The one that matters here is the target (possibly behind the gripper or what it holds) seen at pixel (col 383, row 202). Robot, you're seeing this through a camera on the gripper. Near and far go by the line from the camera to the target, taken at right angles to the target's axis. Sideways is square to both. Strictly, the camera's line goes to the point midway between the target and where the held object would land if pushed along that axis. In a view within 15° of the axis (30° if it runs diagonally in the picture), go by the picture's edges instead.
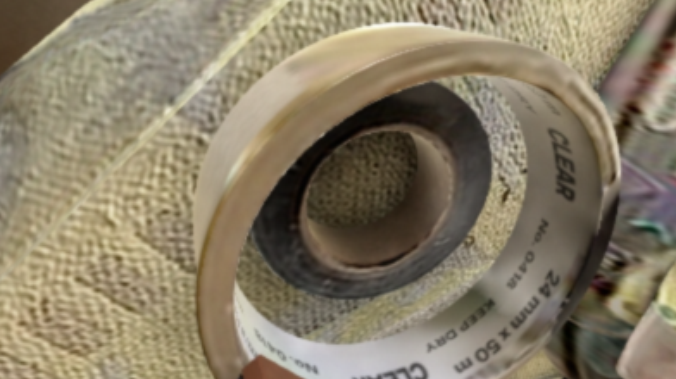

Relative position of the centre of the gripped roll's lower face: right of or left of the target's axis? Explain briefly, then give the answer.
Leading end at (391, 217), target at (383, 202)
Gap along the axis ≈ 6.6 mm
Pushed straight on, it lands at (381, 204)
Its miss has a component of 2.7 px left
Scale that way ≈ 3.74 px/mm
Offset = 2.7 / 3.74 = 0.7 mm
Final answer: Left
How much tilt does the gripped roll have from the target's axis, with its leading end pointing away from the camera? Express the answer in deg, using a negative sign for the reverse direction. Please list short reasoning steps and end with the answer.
Leading end at (391, 217)
20 mm back along its center line: (425, 261)
If it were straight, that would be at (428, 265)
The difference has a component of 5.0 px towards the camera
At about 3.04 px/mm, that's 5.0 / 3.04 = 1.6 mm
Its rear end leans asin(1.6 / 20) = 5° that way, so its leading end points away from the camera
Final answer: 5
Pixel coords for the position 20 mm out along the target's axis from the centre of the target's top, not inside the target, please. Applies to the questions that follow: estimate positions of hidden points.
(417, 245)
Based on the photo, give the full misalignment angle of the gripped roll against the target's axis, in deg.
5
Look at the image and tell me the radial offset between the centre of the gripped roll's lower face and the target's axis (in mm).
0.8
